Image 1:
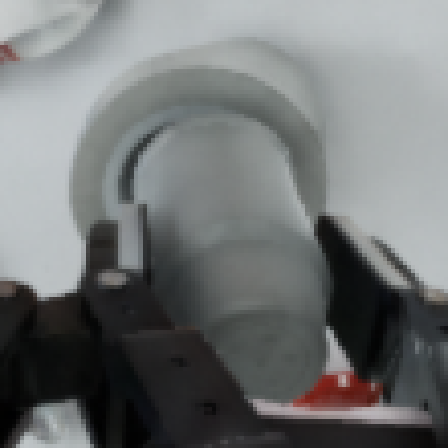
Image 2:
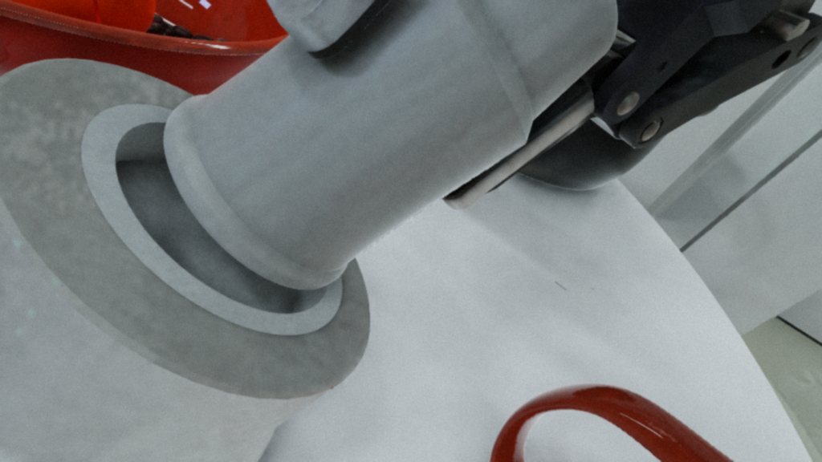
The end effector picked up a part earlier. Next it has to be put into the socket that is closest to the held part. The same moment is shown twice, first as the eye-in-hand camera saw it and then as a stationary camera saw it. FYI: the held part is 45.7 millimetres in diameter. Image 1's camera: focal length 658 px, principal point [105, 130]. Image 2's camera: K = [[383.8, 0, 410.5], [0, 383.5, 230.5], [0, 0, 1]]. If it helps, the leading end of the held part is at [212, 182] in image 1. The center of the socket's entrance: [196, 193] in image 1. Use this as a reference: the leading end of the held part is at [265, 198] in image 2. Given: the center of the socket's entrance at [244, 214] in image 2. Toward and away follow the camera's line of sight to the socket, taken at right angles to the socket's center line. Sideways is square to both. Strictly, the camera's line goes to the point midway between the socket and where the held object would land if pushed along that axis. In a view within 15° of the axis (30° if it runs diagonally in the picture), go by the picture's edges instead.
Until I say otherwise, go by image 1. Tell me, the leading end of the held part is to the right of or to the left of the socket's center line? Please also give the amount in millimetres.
5 mm right
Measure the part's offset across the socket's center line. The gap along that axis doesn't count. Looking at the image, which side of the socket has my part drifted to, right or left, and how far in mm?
Right, 5 mm
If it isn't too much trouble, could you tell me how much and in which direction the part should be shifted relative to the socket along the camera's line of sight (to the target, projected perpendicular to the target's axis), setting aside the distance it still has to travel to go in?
3 mm away from the camera
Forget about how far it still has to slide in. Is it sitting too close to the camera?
Yes
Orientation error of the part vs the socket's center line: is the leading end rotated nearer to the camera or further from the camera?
Nearer
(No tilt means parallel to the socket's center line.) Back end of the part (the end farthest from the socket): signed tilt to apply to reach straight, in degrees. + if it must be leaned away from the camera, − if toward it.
-6°
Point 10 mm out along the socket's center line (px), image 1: [199, 207]
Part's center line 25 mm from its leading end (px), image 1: [224, 230]
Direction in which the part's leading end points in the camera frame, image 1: [0.03, -0.41, 0.91]
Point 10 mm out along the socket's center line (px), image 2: [278, 183]
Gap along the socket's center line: 3 mm
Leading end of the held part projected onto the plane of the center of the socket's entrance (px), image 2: [257, 205]
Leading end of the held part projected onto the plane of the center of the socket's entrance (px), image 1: [212, 179]
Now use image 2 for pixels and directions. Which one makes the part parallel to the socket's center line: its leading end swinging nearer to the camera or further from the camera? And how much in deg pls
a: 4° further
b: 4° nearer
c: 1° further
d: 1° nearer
b
